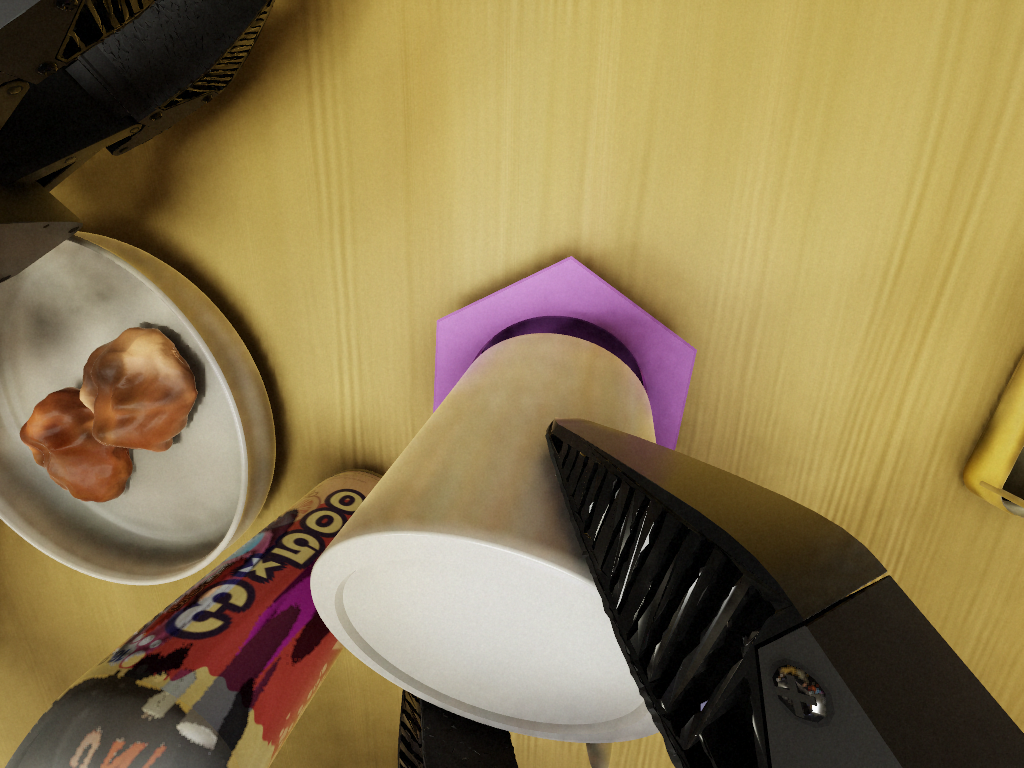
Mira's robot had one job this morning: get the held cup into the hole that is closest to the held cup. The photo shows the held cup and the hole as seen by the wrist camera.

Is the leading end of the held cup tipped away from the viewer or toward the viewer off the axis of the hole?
toward
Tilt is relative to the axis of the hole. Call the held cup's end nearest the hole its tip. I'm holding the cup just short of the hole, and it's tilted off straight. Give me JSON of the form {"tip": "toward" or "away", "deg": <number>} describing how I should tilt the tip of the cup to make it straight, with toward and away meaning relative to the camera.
{"tip": "away", "deg": 18.6}
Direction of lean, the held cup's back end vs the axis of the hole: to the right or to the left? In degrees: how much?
left, 1.3°
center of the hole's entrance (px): (552, 405)
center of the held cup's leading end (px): (550, 415)
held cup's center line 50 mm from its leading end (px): (526, 512)
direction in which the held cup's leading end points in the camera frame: [0.23, -0.54, 0.81]
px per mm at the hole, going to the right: 2.3
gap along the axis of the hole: 13 mm
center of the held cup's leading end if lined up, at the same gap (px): (550, 415)
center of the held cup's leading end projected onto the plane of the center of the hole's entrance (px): (553, 405)
